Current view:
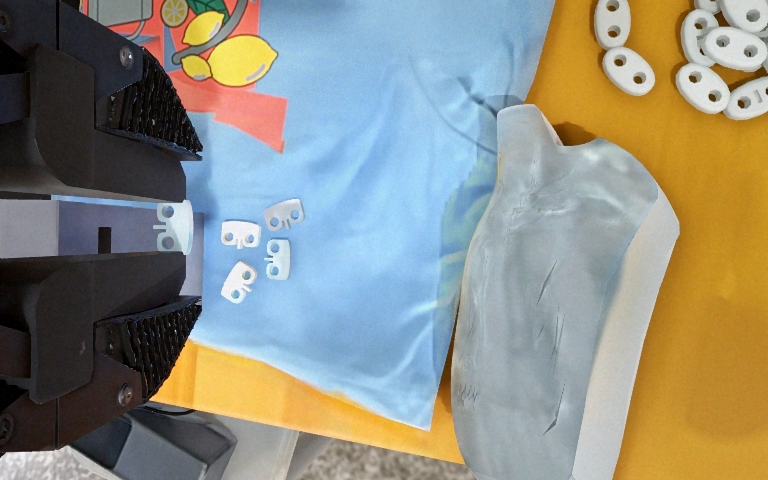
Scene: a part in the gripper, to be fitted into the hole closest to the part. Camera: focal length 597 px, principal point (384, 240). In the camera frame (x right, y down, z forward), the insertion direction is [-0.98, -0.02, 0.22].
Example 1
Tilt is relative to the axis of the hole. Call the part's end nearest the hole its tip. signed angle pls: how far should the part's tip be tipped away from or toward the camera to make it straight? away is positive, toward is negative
+6°

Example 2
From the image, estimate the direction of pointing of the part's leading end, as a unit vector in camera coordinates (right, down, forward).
[-0.99, -0.01, 0.11]

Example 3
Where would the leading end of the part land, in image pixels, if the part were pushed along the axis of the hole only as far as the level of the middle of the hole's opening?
(90, 225)

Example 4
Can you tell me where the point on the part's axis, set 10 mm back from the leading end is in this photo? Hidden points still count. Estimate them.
(184, 227)

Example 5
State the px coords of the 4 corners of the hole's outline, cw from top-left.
(98, 226), (111, 227), (110, 287), (97, 288)

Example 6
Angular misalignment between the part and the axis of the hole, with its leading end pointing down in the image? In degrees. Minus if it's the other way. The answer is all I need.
1

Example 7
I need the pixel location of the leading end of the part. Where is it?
(155, 226)

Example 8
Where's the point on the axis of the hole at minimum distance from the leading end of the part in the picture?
(167, 259)

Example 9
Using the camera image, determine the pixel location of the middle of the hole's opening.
(104, 257)

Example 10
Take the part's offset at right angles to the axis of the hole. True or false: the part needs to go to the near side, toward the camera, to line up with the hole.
False

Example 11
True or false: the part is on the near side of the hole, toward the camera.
True

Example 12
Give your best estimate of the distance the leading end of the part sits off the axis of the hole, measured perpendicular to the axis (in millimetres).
13.3
